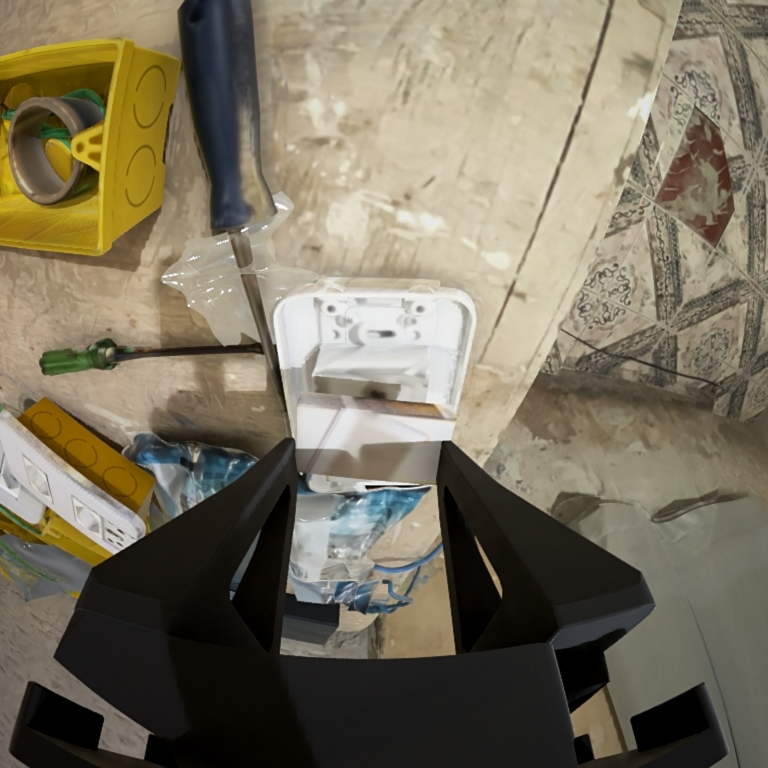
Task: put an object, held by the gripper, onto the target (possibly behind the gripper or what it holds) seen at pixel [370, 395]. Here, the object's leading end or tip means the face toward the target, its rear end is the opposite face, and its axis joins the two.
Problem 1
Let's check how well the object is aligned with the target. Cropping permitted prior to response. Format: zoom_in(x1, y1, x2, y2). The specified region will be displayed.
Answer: zoom_in(220, 280, 460, 520)
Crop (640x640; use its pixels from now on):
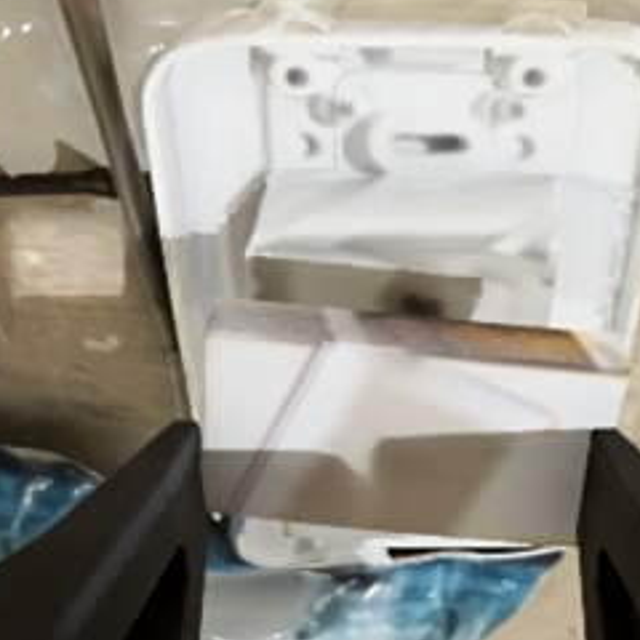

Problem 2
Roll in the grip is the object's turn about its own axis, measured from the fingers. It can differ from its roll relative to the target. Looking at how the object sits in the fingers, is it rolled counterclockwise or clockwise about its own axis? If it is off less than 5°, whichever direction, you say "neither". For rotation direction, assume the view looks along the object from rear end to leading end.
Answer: Clockwise

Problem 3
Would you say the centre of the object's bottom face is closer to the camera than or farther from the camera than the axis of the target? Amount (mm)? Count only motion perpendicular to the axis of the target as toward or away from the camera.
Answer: Closer, 12 mm

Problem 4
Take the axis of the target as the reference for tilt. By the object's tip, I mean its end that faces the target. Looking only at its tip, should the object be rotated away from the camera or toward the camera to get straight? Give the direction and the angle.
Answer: Toward the camera, 13.0°

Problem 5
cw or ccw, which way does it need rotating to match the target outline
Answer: ccw

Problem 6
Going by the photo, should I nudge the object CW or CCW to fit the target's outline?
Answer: Nudge it 5.6° CCW.

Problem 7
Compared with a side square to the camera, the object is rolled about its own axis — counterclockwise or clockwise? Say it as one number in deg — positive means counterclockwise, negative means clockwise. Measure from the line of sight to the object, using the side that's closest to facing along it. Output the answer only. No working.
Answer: -7.3

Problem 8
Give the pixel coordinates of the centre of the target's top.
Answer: [400, 308]

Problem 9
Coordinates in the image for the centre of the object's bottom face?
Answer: [403, 417]

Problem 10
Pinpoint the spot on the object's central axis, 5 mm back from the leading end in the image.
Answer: [404, 441]

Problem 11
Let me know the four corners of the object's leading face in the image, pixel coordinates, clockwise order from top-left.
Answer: [211, 292], [619, 333], [571, 520], [207, 489]

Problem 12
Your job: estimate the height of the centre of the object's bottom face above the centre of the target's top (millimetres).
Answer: 34 mm

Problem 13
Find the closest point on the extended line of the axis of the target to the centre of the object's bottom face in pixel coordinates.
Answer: [398, 481]

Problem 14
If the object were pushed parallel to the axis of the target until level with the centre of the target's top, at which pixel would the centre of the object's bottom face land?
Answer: [405, 244]

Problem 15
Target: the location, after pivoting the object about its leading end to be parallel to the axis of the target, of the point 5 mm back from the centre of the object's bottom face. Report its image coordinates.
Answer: [403, 448]
